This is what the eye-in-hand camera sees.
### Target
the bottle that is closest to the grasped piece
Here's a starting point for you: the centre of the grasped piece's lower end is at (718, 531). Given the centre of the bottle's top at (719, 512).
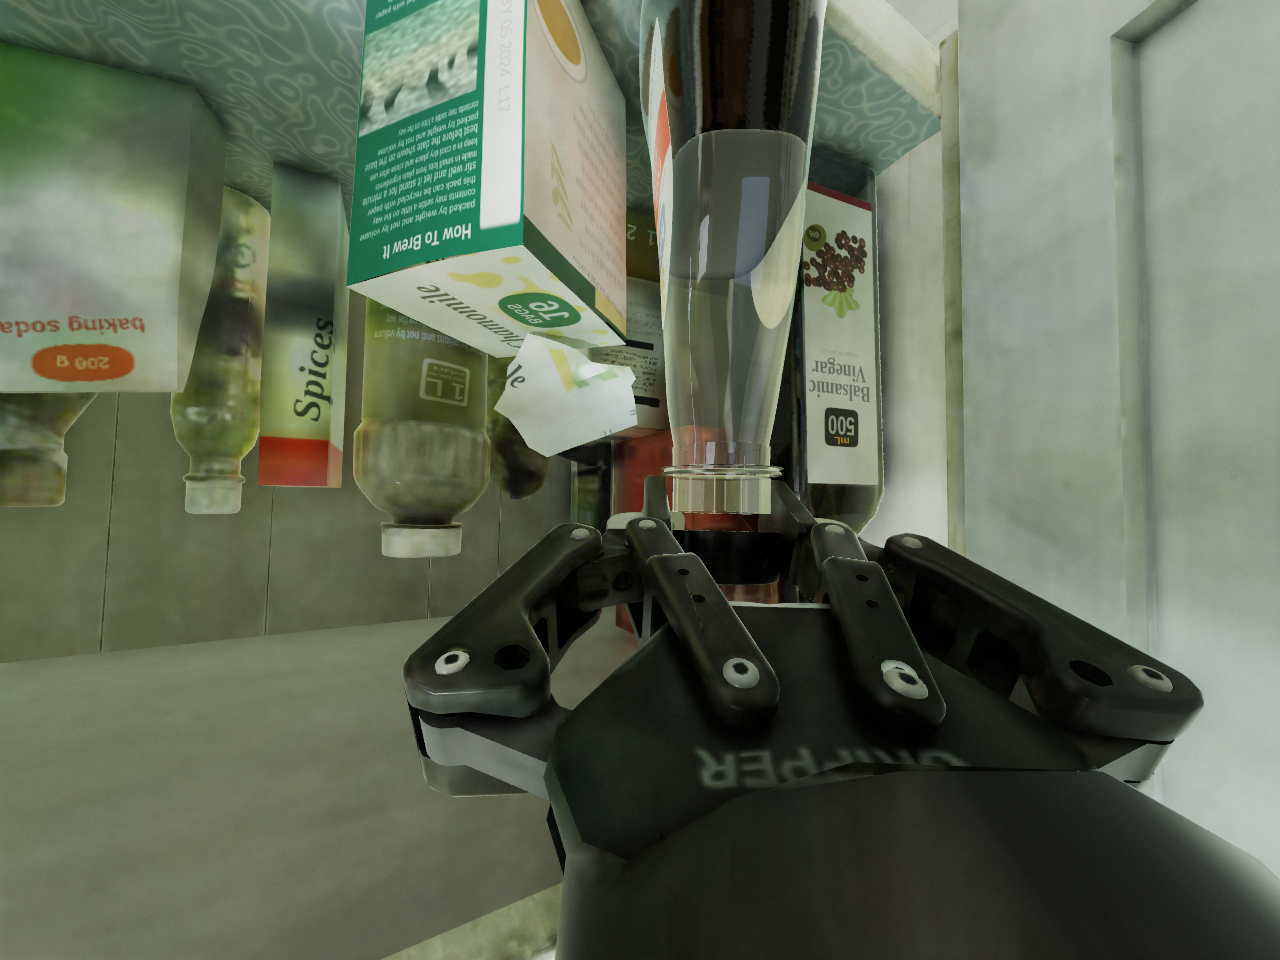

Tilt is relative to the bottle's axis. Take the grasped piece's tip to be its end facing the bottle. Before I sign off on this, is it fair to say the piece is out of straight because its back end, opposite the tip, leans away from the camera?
No

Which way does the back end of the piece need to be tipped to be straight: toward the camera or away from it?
The back end needs to be tipped away from the camera.
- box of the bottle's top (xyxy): [672, 510, 769, 514]
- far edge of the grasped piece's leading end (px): (718, 531)
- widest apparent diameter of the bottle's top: 97 px
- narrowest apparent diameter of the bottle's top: 3 px
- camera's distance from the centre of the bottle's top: 16.4 cm
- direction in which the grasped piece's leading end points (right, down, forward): [0.03, -0.99, 0.12]

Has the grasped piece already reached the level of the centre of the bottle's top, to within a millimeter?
no
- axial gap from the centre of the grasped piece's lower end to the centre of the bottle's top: 6 mm
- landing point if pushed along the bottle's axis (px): (718, 512)
